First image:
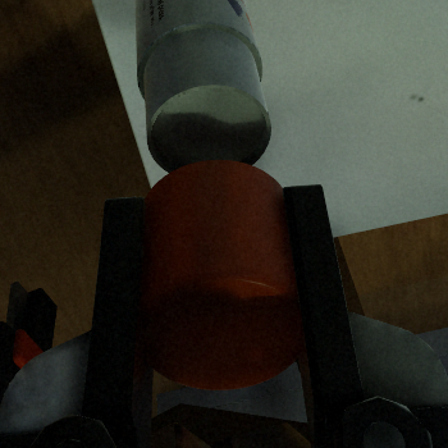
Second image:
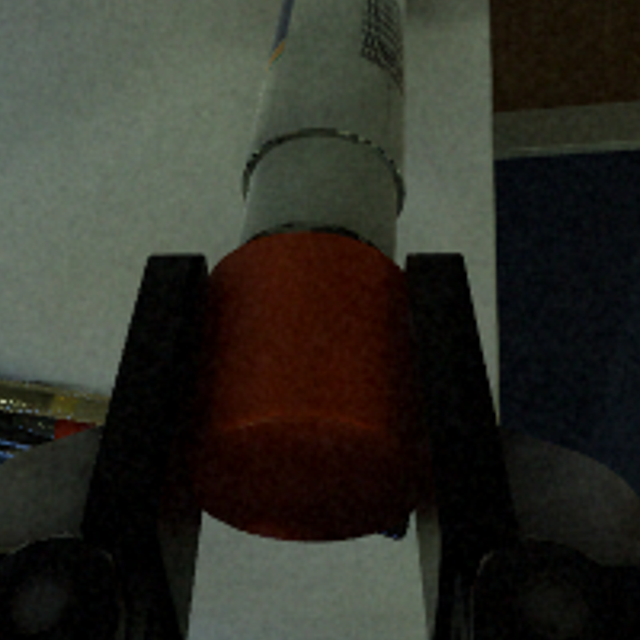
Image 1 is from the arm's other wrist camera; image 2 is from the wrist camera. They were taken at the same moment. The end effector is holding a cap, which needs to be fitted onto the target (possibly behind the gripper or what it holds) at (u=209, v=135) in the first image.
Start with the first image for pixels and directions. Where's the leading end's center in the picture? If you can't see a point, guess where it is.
[215, 216]
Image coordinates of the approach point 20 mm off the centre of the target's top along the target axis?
[221, 214]
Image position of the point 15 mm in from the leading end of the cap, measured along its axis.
[219, 283]
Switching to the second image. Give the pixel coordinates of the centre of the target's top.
[312, 280]
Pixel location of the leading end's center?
[308, 303]
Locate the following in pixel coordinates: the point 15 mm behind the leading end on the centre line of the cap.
[305, 405]
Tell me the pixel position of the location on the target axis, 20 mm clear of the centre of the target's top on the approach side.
[300, 396]
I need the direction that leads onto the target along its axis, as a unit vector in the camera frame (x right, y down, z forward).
[0.12, -0.62, 0.77]
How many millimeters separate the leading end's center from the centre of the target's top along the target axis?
12.1 mm
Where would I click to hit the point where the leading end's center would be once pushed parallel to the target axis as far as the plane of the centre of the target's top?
[315, 238]
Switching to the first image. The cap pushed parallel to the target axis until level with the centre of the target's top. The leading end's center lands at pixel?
[209, 170]
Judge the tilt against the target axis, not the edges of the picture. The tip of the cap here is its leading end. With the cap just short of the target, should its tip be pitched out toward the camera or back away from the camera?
Out toward the camera
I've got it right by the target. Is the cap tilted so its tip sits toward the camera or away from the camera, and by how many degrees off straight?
Tip away from the camera, 2°
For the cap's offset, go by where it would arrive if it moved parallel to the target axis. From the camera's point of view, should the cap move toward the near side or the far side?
Toward the near side.
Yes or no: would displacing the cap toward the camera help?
Yes
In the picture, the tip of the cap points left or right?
right
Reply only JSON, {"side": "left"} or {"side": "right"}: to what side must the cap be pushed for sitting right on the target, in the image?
{"side": "right"}
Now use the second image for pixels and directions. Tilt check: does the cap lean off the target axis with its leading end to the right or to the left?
left
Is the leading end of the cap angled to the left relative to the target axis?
yes
